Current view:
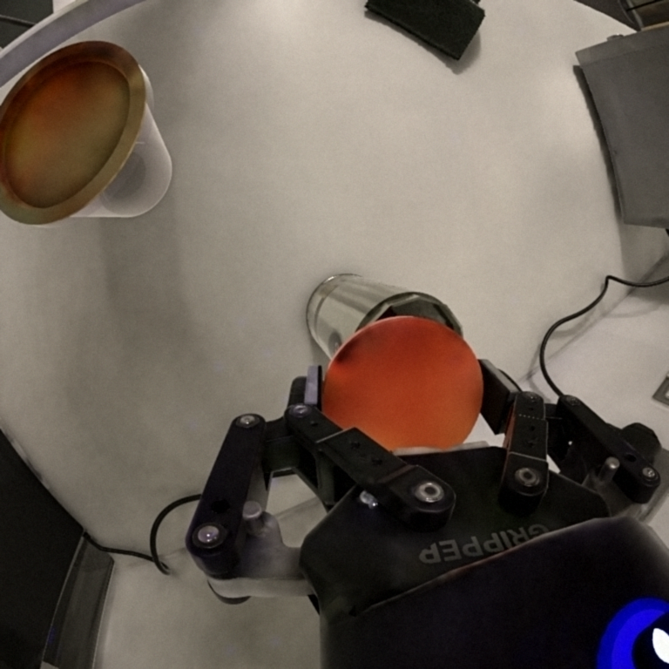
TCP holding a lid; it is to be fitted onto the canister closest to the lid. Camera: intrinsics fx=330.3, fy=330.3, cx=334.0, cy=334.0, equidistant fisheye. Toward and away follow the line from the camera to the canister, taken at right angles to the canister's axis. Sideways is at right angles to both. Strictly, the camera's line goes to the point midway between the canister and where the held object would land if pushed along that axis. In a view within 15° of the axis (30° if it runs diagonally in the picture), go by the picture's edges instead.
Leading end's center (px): [401, 395]
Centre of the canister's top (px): [415, 359]
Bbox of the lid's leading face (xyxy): [321, 316, 474, 464]
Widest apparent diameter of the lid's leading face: 157 px
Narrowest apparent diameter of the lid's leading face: 143 px
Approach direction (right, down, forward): [-0.26, -0.25, 0.93]
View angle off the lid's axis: 23°
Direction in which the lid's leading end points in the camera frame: [-0.02, -0.15, 0.99]
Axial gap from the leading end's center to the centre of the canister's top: 25 mm
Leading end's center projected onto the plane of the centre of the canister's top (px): [381, 377]
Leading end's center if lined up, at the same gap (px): [439, 374]
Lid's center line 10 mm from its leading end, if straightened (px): [411, 404]
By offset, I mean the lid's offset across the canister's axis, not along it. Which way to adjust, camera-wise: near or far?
Far.
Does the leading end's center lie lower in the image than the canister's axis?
Yes
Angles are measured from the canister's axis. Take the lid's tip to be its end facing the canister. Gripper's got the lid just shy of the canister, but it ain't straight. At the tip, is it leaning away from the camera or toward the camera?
Away
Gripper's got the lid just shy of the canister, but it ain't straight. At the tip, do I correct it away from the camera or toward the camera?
Toward
